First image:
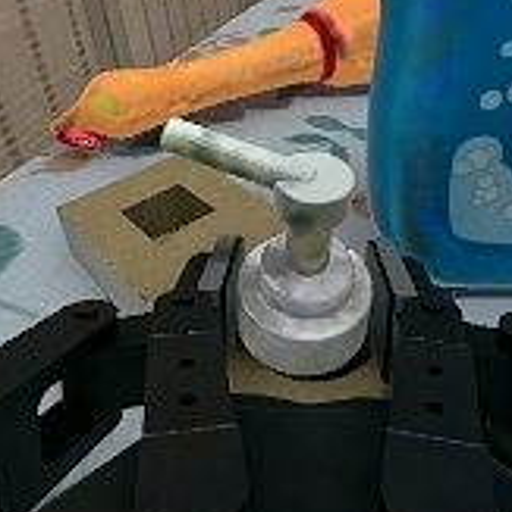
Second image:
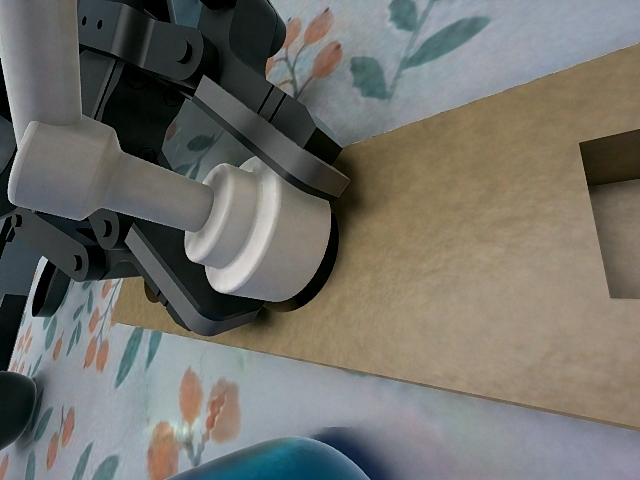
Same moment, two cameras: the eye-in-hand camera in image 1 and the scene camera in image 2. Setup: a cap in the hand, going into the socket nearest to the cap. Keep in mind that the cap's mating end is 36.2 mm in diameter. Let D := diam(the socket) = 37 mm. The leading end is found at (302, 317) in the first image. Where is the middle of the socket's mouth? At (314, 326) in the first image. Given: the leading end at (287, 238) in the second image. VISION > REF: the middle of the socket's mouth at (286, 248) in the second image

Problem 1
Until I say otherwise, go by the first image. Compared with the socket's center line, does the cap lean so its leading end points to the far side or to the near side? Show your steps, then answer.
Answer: Leading end at (302, 317)
50 mm back along its center line: (313, 185)
If it were straight, that would be at (291, 167)
The difference has a component of 16.0 px to the near side
At about 2.36 px/mm, that's 16.0 / 2.36 = 6.8 mm
Its back end leans asin(6.8 / 50) = 8° that way, so its leading end points to the far side
Answer: Far side
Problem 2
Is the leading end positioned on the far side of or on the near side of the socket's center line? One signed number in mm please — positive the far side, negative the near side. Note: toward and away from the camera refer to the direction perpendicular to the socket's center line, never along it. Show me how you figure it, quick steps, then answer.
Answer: The first image: leading end at (302, 317), socket at (314, 326)
The second image: leading end at (287, 238), socket at (286, 248)
Let g be the gap along the axis, d the offset away from the first image's camera, and s the offset to the right in the first image
s ≈ -3.4 mm
In the first image it looks 2.5 mm out along the axis: 0.67 g + 0.74 d + 0.01 s = 2.5
In the second image it looks 0.9 mm out along the axis: 0.72 g - 0.64 d + 0.26 s = 0.9
Solving: g = 3.1 mm, d = 0.7 mm
Answer: 0.7
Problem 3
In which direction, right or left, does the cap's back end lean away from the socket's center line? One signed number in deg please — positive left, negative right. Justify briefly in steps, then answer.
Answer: Leading end at (302, 317)
50 mm back along its center line: (313, 185)
If it were straight, that would be at (291, 167)
The difference has a component of 21.2 px right
At about 4.35 px/mm, that's 21.2 / 4.35 = 4.9 mm
Its back end leans asin(4.9 / 50) = 6° that way, so its leading end points left
Answer: -6
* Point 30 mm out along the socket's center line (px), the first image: (310, 244)
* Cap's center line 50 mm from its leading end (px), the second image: (54, 161)
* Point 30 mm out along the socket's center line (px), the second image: (192, 215)
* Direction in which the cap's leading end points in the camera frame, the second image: [0.72, 0.26, 0.65]
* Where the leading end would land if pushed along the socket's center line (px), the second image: (294, 240)
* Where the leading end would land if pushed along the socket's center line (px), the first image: (302, 325)
